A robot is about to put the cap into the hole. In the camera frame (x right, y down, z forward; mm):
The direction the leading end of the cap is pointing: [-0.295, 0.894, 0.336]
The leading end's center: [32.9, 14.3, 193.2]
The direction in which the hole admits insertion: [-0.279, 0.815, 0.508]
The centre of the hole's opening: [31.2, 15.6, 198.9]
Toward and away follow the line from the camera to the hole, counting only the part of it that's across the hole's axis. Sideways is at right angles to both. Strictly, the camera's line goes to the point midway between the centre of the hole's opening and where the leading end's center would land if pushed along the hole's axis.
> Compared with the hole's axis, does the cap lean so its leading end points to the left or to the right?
right
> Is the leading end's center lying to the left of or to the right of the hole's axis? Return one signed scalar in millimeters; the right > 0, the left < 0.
1.9
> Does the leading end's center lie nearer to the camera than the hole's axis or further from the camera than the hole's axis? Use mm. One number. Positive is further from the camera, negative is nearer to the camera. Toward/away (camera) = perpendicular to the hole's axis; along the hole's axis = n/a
-3.7
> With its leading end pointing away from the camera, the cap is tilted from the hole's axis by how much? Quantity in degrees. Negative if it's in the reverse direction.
-10.5
